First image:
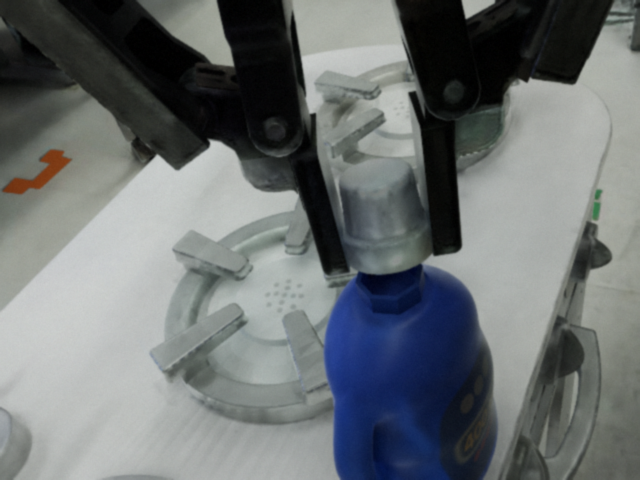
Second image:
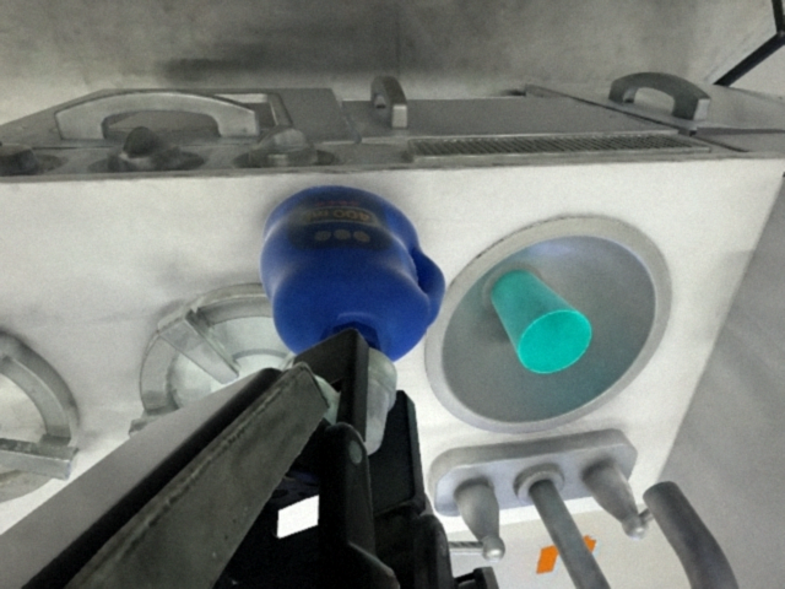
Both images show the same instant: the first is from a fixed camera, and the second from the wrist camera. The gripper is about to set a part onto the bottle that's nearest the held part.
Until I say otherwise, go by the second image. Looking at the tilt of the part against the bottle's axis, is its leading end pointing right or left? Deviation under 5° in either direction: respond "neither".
right
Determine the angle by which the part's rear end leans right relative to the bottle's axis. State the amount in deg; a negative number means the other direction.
-12.8
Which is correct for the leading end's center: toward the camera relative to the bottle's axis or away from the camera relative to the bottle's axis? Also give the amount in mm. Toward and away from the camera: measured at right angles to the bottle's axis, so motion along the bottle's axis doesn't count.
toward, 2.0 mm
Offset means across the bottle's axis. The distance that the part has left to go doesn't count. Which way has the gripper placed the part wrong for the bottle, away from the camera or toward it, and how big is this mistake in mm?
Toward the camera, 2.0 mm.
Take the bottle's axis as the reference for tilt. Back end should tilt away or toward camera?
toward
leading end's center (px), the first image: (390, 250)
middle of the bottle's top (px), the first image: (388, 273)
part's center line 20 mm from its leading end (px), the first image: (376, 184)
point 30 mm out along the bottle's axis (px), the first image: (371, 194)
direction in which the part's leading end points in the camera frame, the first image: [0.23, 0.85, 0.48]
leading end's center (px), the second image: (356, 373)
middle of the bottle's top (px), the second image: (353, 358)
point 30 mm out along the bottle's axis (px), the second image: (364, 425)
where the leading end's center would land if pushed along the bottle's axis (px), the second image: (353, 353)
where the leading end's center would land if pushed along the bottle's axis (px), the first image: (395, 275)
